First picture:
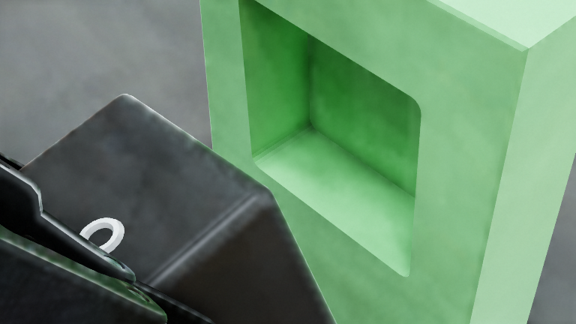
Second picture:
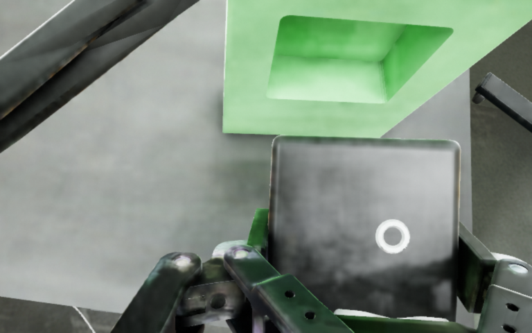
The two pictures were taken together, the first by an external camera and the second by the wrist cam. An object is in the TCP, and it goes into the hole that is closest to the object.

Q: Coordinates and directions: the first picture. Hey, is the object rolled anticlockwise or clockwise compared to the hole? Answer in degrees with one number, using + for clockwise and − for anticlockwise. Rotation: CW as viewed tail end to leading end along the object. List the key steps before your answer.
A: Across its leading end, its midline runs from (171, 168) to (319, 278)
Matched to the hole, that would run from (163, 154) to (325, 292)
So it's rolled about 11° anticlockwise
Answer: -11
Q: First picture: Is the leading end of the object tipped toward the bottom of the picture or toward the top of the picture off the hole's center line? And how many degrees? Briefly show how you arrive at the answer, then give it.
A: Leading end at (238, 218)
20 mm back along its center line: (187, 262)
If it were straight, that would be at (186, 254)
The difference has a component of 7.5 px toward the bottom of the picture
At about 3.47 px/mm, that's 7.5 / 3.47 = 2.2 mm
Its tail end leans asin(2.2 / 20) = 6° that way, so its leading end points toward the top of the picture
Answer: Up, 6 degrees
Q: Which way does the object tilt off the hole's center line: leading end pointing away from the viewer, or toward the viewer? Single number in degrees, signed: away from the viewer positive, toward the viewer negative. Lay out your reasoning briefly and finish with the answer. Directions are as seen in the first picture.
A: Leading end at (238, 218)
20 mm back along its center line: (187, 262)
If it were straight, that would be at (186, 254)
The difference has a component of 4.8 px away from the viewer
At about 1.25 px/mm, that's 4.8 / 1.25 = 3.8 mm
Its tail end leans asin(3.8 / 20) = 11° that way, so its leading end points toward the viewer
Answer: -11
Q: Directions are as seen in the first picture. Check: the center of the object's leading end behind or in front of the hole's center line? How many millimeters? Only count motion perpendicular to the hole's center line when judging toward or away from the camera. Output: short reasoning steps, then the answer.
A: The first picture: leading end at (238, 218), hole at (324, 137)
The second picture: leading end at (353, 146), hole at (345, 69)
Let g be the gap along the axis, d the offset away from the first picture's camera, and s the offset downward in the first picture
s ≈ 5.8 mm
In the first picture it looks 34.4 mm out along the axis: 0.85 g + 0.53 d - 0.01 s = 34.4
In the second picture it looks 1.1 mm across the axis (right is positive): -0.85 d + 0.52 s = 1.1
Solving: g = 39.1 mm, d = 2.3 mm
Answer: Behind, 2.3 mm
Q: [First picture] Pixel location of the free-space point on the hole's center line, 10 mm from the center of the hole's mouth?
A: (301, 153)
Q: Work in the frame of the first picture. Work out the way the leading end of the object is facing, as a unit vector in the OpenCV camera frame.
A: [0.73, -0.61, 0.31]
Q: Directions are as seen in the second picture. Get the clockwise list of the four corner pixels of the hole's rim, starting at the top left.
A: (282, 14), (463, 28), (384, 103), (260, 98)
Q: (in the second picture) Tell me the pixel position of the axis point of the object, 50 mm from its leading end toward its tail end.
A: (351, 249)
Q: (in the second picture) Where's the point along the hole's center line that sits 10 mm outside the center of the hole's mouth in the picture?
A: (346, 87)
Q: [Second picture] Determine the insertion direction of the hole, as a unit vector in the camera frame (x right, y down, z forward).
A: [-0.01, -0.96, 0.26]
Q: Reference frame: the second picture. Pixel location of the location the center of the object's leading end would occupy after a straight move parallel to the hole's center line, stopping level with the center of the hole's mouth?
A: (347, 74)
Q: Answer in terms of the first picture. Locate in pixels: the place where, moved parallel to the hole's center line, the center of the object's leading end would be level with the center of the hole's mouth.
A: (331, 155)
